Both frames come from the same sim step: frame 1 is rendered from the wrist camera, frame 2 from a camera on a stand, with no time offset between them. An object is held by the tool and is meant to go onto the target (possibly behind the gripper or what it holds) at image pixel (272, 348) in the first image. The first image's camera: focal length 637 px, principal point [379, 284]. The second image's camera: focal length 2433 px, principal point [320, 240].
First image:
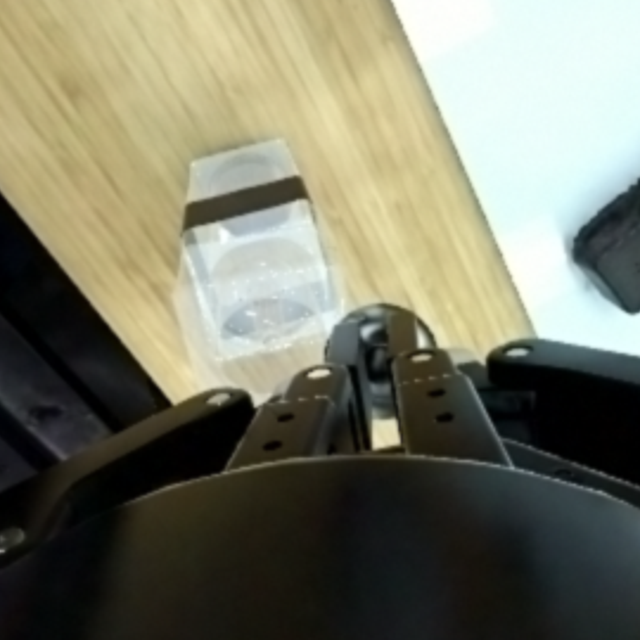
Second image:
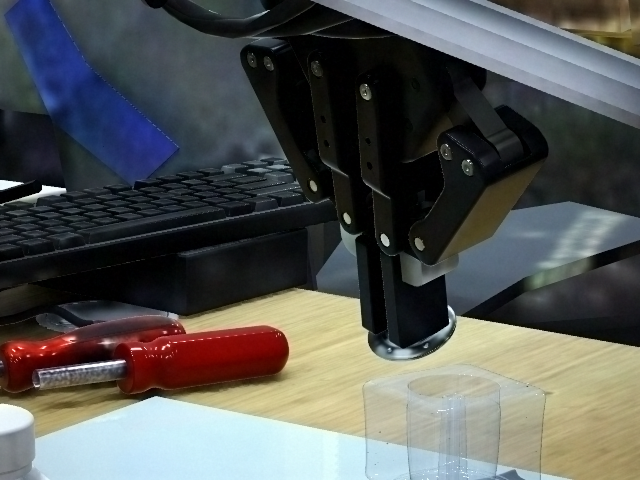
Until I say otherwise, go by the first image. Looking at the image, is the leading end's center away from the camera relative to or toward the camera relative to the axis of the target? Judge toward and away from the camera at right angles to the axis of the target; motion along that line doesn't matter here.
away
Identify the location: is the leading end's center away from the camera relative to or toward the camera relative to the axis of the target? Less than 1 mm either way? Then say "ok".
away
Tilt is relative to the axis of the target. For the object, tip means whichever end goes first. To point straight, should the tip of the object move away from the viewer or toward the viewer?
toward
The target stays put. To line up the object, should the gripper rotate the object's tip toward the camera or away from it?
Rotate the tip 30° toward the camera.
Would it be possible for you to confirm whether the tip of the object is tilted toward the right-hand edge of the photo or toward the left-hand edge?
It is tilted toward the right-hand edge.
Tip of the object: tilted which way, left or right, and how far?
8° to the right
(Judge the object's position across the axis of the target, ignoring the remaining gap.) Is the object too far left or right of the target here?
right
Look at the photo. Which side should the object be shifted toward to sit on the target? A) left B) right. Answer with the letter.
A
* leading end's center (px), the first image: [381, 361]
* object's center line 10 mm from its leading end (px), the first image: [380, 365]
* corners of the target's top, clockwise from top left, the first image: [168, 290], [343, 258], [361, 397], [207, 430]
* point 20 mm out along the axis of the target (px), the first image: [278, 387]
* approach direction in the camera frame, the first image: [-0.22, -0.42, 0.88]
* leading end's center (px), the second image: [412, 330]
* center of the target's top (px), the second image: [453, 385]
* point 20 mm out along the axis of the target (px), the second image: [454, 328]
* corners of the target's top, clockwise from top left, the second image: [358, 380], [466, 361], [551, 390], [440, 412]
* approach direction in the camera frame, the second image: [0.00, 0.98, 0.21]
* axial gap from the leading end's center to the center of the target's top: 1.29 cm
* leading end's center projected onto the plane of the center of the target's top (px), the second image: [411, 366]
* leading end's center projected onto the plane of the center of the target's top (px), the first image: [371, 338]
